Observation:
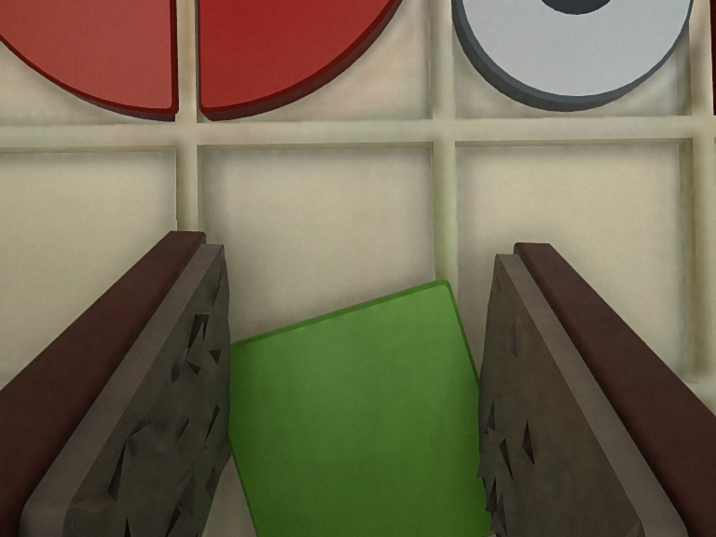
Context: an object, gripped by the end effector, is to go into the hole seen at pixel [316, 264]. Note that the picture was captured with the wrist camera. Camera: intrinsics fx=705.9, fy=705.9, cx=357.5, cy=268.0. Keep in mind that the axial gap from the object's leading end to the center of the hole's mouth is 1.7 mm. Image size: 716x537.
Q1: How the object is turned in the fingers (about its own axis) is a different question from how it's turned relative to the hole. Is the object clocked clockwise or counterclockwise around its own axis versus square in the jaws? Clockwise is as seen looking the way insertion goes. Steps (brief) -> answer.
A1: Across its leading end, its midline runs from (245,466) to (479,394)
Square in the fingers, that would run from (239,426) to (484,434)
So it's rolled about 19° counterclockwise
Answer: counterclockwise
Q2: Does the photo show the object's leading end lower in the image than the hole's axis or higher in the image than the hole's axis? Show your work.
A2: Leading end at (362,430), hole at (316,264)
Gap along the axis ≈ 1.7 mm
Pushed straight in, it lands at (362,427)
Its miss has a component of 162.9 px down in the image
Scale that way ≈ 9.17 px/mm
Offset = 162.9 / 9.17 = 17.8 mm
Answer: lower
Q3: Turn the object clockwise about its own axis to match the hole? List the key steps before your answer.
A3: Across its leading end, its midline runs from (245,466) to (479,394)
Matched to the hole, that would run from (239,432) to (484,428)
So it's rolled about 16° counterclockwise
Answer: yes
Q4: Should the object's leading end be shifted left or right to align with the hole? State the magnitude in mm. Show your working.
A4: Leading end at (362,430), hole at (316,264)
Gap along the axis ≈ 1.7 mm
Pushed straight in, it lands at (362,427)
Its miss has a component of 45.8 px right
Scale that way ≈ 9.14 px/mm
Offset = 45.8 / 9.14 = 5.0 mm
Answer: 5.0 mm left
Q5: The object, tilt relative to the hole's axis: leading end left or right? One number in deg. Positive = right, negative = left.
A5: -1
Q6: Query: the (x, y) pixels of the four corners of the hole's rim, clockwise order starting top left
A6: (196,144), (434,140), (438,386), (198,389)
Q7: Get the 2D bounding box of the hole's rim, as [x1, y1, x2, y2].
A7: [196, 140, 438, 389]
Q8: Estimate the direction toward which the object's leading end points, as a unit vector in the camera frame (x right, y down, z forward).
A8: [0.00, 0.01, 1.00]
